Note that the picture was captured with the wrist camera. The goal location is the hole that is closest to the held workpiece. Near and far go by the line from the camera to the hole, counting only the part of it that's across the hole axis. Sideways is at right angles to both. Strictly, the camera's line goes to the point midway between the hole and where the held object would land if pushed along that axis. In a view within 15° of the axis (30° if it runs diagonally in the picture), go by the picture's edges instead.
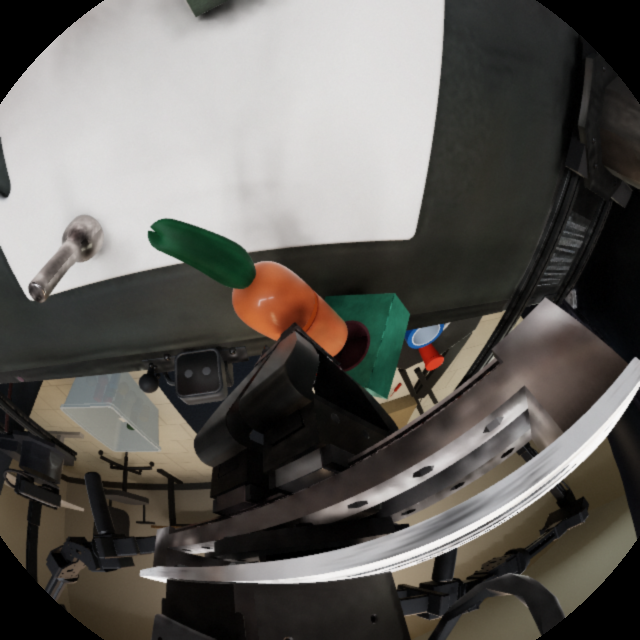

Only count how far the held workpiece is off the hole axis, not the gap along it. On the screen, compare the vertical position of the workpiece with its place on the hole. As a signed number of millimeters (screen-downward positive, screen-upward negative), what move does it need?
-2.8 mm

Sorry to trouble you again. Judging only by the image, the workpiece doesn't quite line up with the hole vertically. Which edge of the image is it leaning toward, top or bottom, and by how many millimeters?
Bottom, 2.8 mm

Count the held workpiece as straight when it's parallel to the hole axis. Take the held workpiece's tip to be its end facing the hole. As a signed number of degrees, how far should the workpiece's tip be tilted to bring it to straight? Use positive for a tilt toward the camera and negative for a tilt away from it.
+5°

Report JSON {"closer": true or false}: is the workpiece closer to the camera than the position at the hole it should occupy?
{"closer": false}
